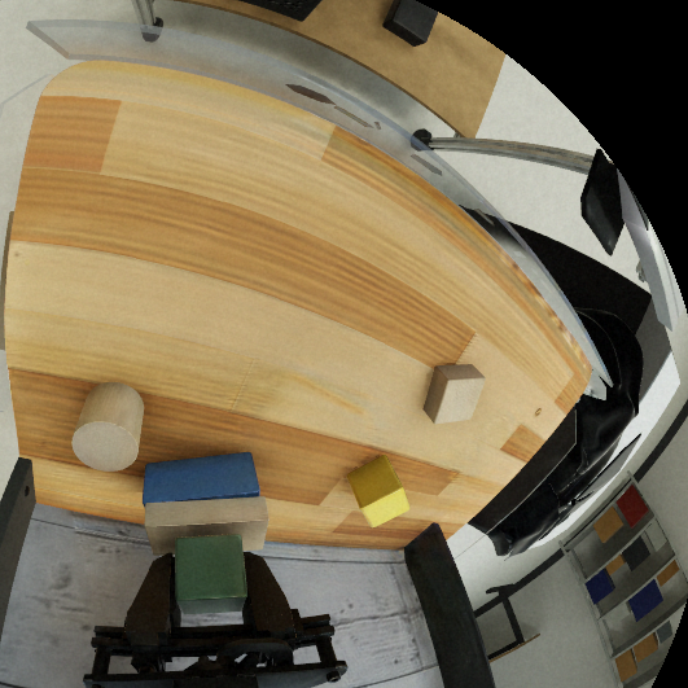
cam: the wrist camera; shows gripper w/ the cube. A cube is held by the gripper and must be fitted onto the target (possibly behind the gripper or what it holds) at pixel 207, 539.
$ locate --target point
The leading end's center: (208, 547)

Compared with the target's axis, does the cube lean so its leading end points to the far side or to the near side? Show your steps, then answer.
If it were straight, the cube would be seen about 60° from end-on
It's seen about 66° from end-on
Its back end leans 66 - 60 = 6° to the far side, so its leading end points to the near side
Final answer: near side
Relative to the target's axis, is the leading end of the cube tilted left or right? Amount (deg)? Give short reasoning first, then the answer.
Leading end at (208, 547)
30 mm back along its center line: (212, 606)
If it were straight, that would be at (212, 604)
The difference has a component of 0.6 px left
At about 2.24 px/mm, that's 0.6 / 2.24 = 0.3 mm
Its back end leans asin(0.3 / 30) = 1° that way, so its leading end points right
Final answer: right, 1°
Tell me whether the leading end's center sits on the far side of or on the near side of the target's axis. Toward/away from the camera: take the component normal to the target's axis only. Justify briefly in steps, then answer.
Leading end at (208, 547), target at (207, 539)
Gap along the axis ≈ 6.8 mm
Pushed straight on, it lands at (208, 535)
Its miss has a component of 4.0 px to the near side
Scale that way ≈ 1.04 px/mm
Offset = 4.0 / 1.04 = 3.8 mm
Final answer: near side
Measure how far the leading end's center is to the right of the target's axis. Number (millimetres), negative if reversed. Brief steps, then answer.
Leading end at (208, 547), target at (207, 539)
Gap along the axis ≈ 6.8 mm
Pushed straight on, it lands at (208, 535)
Its miss has a component of 0.7 px right
Scale that way ≈ 1.99 px/mm
Offset = 0.7 / 1.99 = 0.4 mm
Final answer: 0.4
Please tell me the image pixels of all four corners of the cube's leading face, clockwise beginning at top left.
(174, 536), (241, 532), (238, 556), (180, 559)
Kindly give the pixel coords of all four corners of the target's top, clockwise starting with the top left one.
(143, 526), (269, 519), (263, 549), (152, 556)
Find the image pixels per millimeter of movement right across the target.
2.0
